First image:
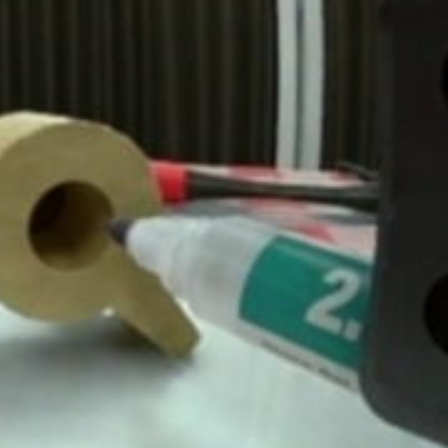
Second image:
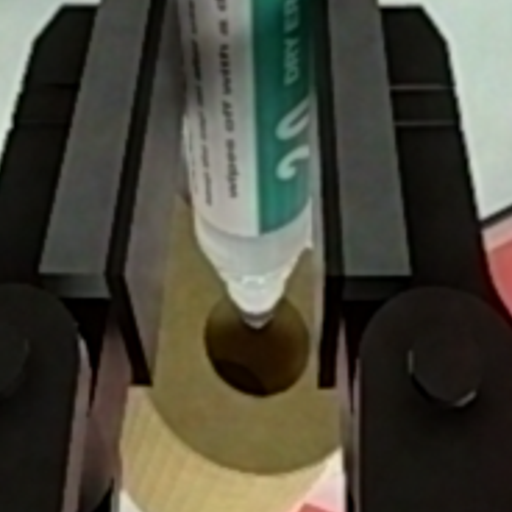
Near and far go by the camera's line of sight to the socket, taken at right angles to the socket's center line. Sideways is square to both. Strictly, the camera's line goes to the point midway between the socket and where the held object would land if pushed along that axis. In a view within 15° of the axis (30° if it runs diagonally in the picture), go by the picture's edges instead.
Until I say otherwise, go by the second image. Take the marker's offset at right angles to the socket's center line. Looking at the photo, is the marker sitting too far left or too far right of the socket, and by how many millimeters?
Too far left, 1.2 mm
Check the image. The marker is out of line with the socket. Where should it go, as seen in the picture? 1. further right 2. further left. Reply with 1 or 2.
1
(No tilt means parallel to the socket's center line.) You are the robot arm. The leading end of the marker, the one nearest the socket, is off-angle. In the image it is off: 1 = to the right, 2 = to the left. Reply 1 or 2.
1
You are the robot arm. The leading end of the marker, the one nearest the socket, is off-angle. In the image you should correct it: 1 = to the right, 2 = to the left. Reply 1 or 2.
2
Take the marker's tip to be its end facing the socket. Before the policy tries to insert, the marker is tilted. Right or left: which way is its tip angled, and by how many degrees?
Right, 14 degrees
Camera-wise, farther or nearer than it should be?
Nearer
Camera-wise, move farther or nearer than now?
Farther
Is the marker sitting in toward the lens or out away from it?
in
